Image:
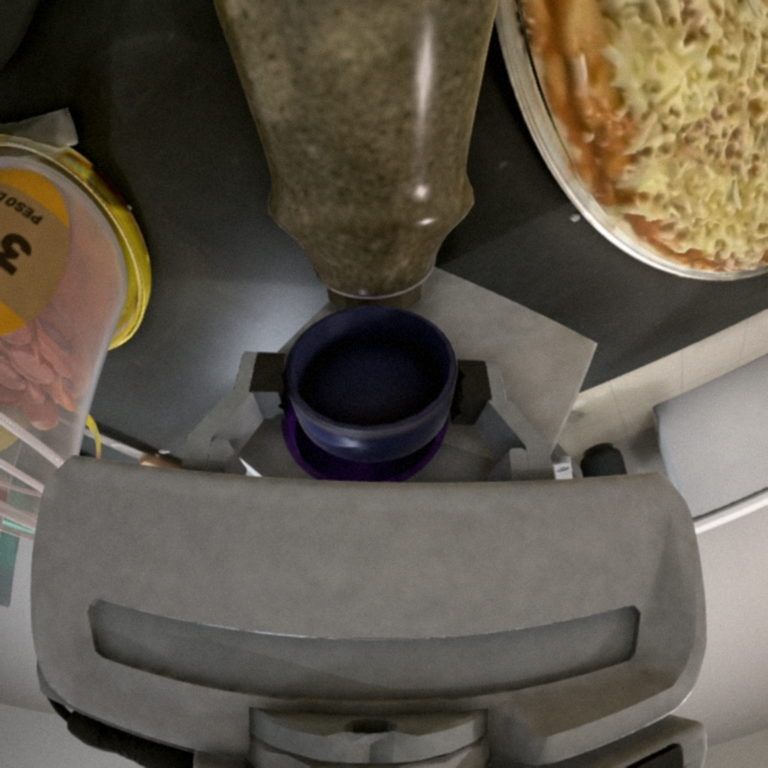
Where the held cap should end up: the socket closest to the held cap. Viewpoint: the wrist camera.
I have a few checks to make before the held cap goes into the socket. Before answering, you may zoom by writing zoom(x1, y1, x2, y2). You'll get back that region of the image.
zoom(230, 290, 540, 600)
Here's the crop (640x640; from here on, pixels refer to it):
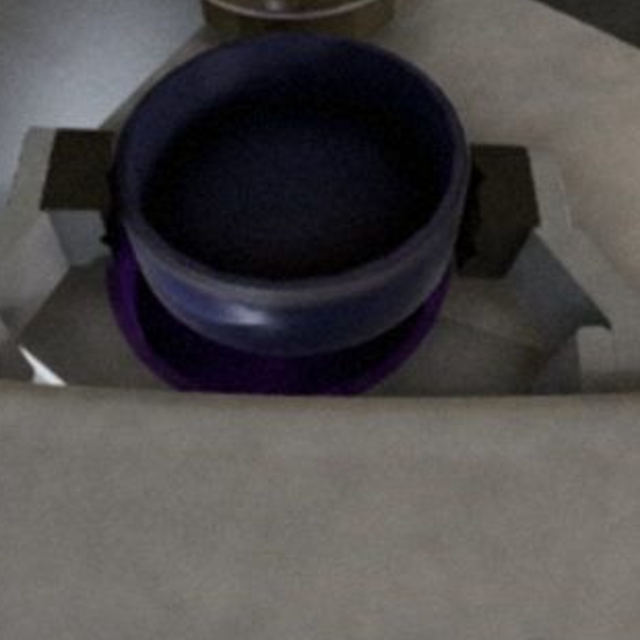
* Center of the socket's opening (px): (275, 247)
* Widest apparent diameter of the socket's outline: 317 px
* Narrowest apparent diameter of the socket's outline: 276 px
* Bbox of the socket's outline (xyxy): [120, 121, 435, 398]
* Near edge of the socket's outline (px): (299, 397)
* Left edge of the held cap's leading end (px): (139, 240)
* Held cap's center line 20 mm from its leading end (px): (289, 141)
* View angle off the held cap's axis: 38°
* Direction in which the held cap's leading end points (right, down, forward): [0.02, 0.63, 0.77]
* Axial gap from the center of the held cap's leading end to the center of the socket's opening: 11 mm
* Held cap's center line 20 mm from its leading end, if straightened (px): (285, 153)
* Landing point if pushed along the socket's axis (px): (299, 250)
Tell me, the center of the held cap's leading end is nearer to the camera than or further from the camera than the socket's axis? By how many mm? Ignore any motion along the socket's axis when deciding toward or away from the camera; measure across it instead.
Nearer, 1 mm
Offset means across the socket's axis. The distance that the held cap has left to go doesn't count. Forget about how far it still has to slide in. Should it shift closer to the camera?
No
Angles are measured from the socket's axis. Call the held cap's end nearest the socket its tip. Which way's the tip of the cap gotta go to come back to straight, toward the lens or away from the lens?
Away
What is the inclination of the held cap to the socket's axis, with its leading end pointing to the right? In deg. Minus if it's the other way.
-2
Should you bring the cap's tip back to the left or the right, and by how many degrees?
The right, 2°
